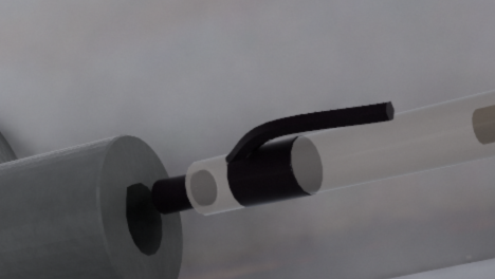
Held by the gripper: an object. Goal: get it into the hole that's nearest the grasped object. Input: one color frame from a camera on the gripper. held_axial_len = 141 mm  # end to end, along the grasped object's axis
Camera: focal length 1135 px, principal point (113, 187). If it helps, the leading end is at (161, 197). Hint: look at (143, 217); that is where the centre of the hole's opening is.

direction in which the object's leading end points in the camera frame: [-0.75, 0.18, 0.64]
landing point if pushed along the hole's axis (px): (147, 200)

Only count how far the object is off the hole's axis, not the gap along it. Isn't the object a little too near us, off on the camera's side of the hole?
No

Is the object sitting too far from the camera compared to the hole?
Yes

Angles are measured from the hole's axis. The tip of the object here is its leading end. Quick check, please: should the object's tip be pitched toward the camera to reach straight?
Yes

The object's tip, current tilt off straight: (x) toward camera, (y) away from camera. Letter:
y
